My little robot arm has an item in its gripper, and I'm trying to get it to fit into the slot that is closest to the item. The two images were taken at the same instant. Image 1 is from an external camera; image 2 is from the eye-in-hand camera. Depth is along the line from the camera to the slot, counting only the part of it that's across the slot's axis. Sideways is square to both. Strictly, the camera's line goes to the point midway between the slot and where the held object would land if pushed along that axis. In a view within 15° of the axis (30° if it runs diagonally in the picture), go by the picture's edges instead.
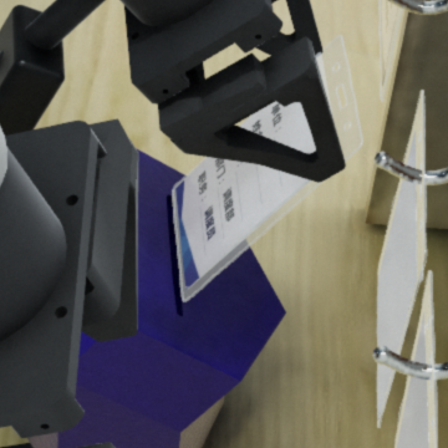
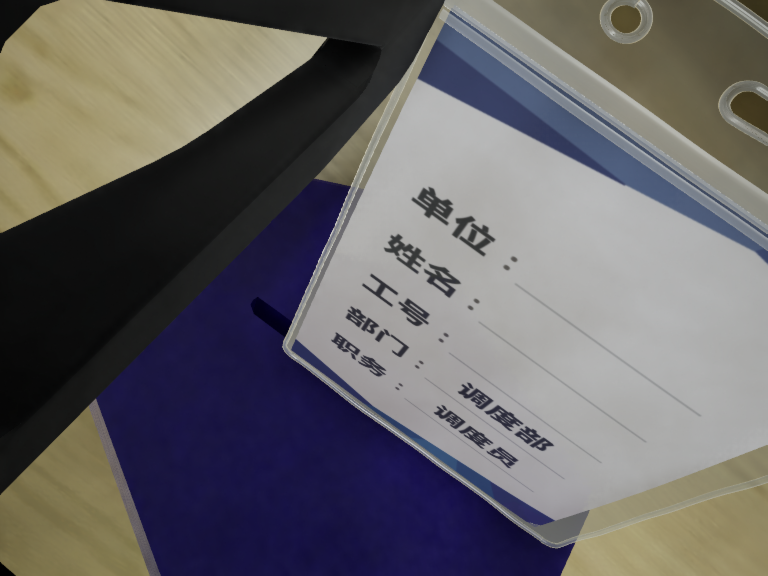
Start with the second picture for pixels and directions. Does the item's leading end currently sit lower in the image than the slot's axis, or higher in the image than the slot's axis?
Lower
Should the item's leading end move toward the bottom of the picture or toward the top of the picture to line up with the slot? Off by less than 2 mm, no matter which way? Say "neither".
Up
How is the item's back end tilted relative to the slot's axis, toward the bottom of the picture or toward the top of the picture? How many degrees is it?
Up, 1.0 deg
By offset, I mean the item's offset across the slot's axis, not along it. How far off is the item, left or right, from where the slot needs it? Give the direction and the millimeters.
4.5 mm right
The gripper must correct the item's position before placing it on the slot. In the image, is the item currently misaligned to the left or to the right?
To the right
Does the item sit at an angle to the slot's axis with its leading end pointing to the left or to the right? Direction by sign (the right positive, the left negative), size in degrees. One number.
-0.2
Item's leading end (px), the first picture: (176, 245)
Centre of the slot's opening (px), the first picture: (174, 253)
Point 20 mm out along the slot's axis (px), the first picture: (201, 228)
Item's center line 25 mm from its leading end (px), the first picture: (211, 213)
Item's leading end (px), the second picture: (414, 447)
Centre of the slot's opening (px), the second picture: (377, 395)
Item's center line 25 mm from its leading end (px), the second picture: (455, 414)
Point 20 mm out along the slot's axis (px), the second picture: (402, 368)
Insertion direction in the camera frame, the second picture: [-0.29, 0.43, 0.86]
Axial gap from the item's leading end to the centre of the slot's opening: 14.3 mm
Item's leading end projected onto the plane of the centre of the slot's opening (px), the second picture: (395, 462)
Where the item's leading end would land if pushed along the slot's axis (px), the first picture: (156, 263)
